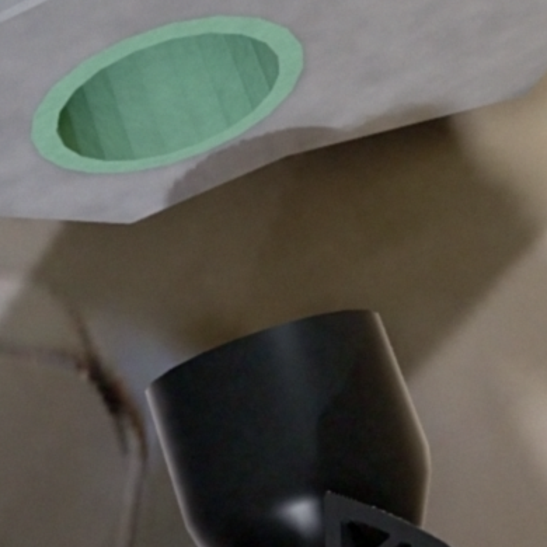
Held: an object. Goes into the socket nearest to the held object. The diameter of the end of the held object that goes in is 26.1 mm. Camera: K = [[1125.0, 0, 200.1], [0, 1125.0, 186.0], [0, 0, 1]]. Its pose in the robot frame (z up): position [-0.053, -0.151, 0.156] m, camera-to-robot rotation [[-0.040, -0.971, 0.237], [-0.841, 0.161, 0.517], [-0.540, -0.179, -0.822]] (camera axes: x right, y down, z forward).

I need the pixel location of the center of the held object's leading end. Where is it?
(262, 356)

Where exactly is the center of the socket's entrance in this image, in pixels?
(169, 101)

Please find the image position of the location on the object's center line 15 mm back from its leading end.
(309, 492)

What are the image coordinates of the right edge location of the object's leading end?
(378, 316)

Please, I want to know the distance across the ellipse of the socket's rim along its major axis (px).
234 px

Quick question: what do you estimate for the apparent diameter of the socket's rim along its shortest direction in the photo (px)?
108 px

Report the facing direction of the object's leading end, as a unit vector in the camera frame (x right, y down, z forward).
[-0.30, -0.89, 0.33]

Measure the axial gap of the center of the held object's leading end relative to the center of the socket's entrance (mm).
31 mm

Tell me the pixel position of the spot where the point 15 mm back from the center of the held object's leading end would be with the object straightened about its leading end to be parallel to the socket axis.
(310, 491)

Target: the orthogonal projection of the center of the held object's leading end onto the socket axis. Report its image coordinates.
(257, 349)

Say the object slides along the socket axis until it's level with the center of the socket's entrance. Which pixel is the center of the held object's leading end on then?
(177, 113)

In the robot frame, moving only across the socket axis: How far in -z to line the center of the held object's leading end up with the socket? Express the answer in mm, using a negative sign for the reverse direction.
-3

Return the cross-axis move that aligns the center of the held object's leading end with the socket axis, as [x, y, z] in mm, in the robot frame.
[0.4, -1.1, 3.2]

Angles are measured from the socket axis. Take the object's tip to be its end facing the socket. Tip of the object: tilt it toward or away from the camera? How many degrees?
Away, 3°

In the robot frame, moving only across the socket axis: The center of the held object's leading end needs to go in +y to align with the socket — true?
No

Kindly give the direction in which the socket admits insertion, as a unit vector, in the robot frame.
[0.95, 0.32, 0.00]

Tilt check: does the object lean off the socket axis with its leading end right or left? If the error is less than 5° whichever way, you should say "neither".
neither

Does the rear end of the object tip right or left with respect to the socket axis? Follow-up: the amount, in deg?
Left, 1°

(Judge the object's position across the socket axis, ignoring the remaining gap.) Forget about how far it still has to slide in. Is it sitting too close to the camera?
No
